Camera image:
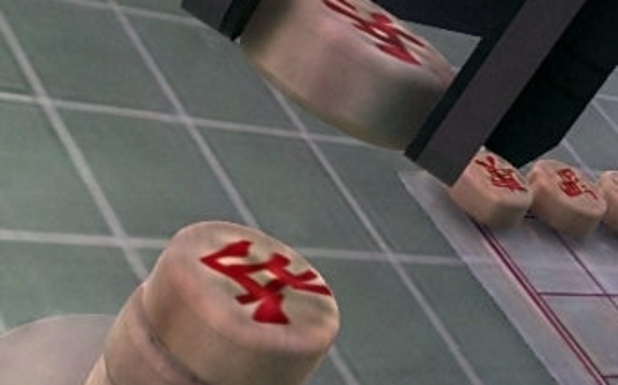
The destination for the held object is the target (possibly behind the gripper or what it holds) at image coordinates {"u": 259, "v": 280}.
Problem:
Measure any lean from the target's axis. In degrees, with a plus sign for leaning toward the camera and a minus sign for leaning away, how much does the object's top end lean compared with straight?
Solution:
-9°
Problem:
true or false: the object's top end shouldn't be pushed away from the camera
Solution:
true
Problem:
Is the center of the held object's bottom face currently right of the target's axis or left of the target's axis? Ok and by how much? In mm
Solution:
left, 4.9 mm
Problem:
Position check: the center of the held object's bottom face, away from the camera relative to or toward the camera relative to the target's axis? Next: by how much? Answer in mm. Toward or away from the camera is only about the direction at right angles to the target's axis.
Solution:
toward, 4.7 mm
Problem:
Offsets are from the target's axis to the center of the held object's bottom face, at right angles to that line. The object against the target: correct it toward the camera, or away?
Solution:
away
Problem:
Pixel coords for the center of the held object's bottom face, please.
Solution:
(326, 93)
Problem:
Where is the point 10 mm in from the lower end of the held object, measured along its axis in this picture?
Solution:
(370, 23)
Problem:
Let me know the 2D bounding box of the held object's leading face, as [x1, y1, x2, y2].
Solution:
[234, 33, 415, 156]
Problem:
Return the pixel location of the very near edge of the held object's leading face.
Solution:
(310, 118)
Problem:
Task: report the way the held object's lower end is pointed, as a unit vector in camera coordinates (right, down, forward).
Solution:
[-0.53, 0.79, 0.30]
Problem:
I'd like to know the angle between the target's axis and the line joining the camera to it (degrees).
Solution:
58°
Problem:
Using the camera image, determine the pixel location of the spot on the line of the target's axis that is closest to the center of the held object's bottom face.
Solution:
(370, 101)
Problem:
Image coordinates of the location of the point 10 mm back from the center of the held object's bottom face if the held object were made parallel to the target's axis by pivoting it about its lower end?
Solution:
(367, 26)
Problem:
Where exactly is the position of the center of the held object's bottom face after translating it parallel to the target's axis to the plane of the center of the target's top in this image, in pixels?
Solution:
(216, 277)
